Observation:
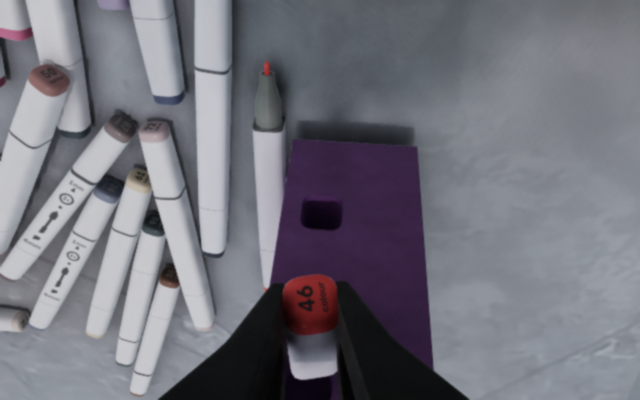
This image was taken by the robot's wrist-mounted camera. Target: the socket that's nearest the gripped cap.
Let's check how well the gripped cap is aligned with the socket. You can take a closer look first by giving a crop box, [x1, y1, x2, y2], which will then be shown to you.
[230, 220, 410, 400]
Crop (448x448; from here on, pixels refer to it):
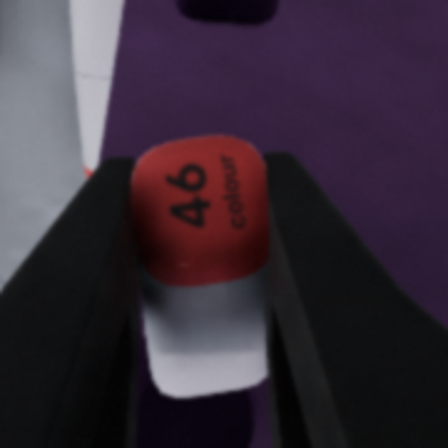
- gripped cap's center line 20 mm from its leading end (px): (204, 267)
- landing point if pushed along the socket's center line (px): (207, 369)

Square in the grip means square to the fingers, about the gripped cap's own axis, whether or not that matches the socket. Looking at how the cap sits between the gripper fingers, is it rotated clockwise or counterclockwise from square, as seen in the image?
Counterclockwise

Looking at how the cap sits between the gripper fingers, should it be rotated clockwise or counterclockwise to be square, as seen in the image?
Clockwise
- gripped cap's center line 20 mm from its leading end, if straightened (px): (206, 265)
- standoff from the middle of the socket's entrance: 14.1 mm
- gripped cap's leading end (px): (207, 331)
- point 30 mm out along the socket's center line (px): (187, 304)

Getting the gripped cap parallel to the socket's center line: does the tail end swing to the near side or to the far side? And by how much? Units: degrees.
far side, 0.6 degrees

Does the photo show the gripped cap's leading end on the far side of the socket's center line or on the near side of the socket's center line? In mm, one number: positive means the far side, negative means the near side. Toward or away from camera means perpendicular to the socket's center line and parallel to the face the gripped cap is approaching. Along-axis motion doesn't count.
2.5

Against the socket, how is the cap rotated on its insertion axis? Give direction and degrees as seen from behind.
Anticlockwise 13.1°

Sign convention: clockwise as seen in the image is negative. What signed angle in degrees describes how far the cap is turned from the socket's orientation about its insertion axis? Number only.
13.1
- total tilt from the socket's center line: 0.9 degrees
